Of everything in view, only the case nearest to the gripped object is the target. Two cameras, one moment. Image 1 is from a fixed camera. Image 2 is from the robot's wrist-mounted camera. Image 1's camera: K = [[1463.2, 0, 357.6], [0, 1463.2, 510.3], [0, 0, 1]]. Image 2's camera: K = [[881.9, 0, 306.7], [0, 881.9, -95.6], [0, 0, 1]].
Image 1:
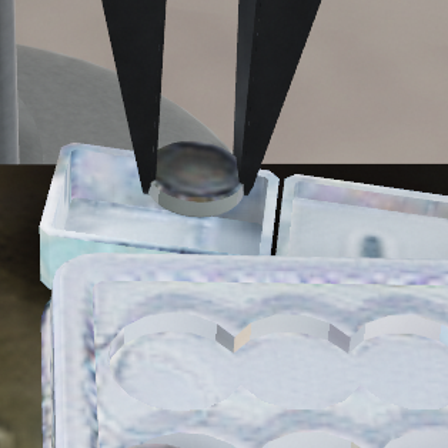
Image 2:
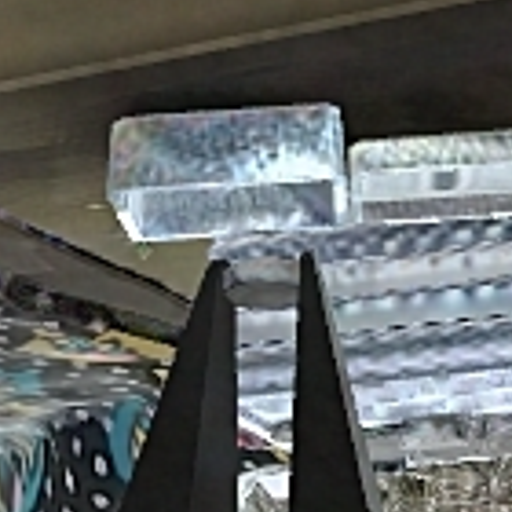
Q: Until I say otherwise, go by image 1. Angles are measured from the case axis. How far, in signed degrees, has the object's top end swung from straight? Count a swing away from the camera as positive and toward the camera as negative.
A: +2°

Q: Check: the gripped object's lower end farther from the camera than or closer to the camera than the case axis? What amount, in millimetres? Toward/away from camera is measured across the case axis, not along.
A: 5 mm closer

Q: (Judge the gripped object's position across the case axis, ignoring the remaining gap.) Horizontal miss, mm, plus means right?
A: 4 mm

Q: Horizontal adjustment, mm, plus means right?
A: -4 mm
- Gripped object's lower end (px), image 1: (194, 191)
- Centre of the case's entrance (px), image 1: (163, 202)
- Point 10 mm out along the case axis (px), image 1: (167, 134)
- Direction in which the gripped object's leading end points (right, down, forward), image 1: [-0.14, 0.65, 0.74]
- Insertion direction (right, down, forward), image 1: [-0.15, 0.63, 0.76]
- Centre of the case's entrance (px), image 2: (233, 210)
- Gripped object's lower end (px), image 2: (269, 268)
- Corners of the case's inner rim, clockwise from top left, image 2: (117, 194), (334, 178), (335, 224), (141, 238)
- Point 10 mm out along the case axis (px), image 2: (233, 298)
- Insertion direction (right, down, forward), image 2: [-0.06, -0.78, 0.62]
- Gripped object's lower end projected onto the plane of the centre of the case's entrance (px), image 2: (267, 220)
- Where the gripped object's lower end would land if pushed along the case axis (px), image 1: (191, 229)
